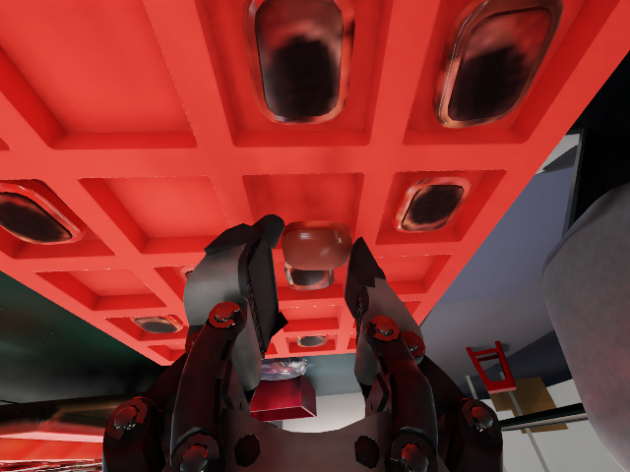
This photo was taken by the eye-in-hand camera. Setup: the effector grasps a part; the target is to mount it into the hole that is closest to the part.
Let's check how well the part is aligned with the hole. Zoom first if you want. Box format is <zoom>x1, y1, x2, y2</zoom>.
<zoom>190, 120, 410, 340</zoom>
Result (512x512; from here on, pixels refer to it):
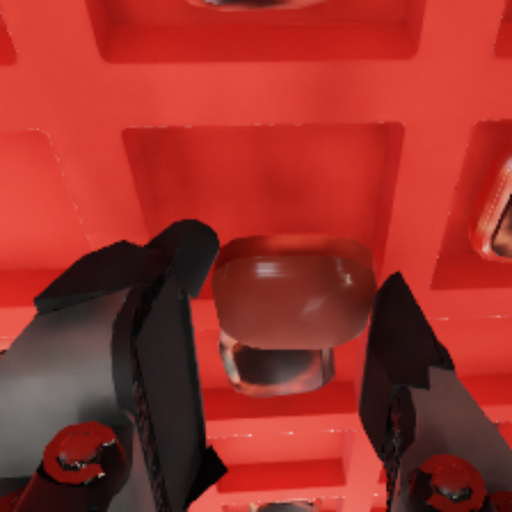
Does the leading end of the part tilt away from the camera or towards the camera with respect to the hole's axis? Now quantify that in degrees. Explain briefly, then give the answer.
If it were straight, the part would be seen about 52° from end-on
It's seen about 60° from end-on
Its tail end leans 60 - 52 = 8° away from the camera, so its leading end points towards the camera
Final answer: Towards, 8°
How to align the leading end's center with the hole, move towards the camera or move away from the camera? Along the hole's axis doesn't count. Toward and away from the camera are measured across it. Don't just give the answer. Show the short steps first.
Leading end at (293, 277), hole at (270, 224)
Gap along the axis ≈ 7.6 mm
Pushed straight in, it lands at (290, 251)
Its miss has a component of 28.3 px away from the camera
Scale that way ≈ 3.1 px/mm
Offset = 28.3 / 3.1 = 9.1 mm
Final answer: Towards
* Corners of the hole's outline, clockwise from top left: (119, 129), (411, 117), (378, 293), (164, 305)
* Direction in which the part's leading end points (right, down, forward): [0.00, -0.86, 0.51]
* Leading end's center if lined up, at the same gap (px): (272, 251)
